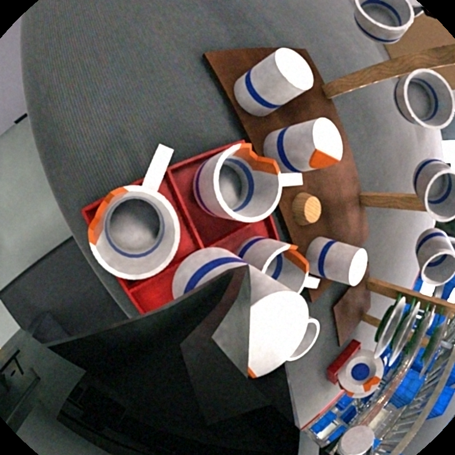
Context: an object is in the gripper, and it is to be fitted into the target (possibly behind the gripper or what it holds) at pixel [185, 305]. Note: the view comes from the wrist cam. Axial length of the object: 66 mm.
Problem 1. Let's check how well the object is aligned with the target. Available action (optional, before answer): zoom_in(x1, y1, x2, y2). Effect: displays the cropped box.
zoom_in(70, 100, 350, 380)
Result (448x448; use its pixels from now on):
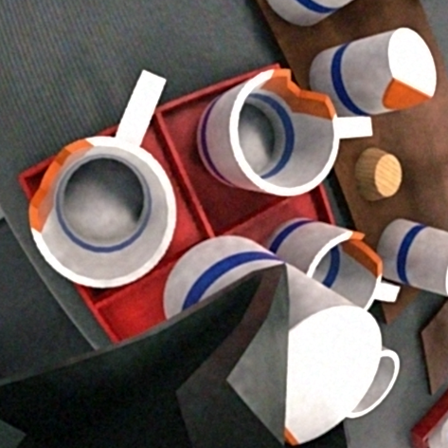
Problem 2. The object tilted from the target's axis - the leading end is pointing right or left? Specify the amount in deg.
1° left
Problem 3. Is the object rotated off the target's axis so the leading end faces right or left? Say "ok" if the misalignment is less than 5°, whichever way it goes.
ok
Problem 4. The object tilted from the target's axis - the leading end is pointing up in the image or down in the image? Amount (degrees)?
0°
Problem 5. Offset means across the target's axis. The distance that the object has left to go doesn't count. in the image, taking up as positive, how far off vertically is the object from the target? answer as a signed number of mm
+40.4 mm
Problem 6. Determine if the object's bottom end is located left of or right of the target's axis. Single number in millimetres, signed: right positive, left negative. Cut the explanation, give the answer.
7.0
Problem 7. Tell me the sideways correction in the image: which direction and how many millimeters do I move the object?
Left, 7.0 mm
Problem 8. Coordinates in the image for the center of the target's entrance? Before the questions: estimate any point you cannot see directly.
[185, 328]
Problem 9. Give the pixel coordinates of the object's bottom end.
[224, 296]
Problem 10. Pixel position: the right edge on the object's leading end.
[278, 286]
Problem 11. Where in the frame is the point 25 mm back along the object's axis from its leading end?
[251, 321]
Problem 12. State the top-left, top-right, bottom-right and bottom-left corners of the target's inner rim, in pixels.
[96, 309], [213, 244], [261, 339], [163, 397]
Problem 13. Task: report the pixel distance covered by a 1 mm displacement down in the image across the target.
1.5
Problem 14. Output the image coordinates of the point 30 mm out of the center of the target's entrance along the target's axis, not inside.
[200, 354]
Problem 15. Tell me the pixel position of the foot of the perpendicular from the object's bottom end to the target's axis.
[213, 376]
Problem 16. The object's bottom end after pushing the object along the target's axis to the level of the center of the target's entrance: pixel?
[193, 262]
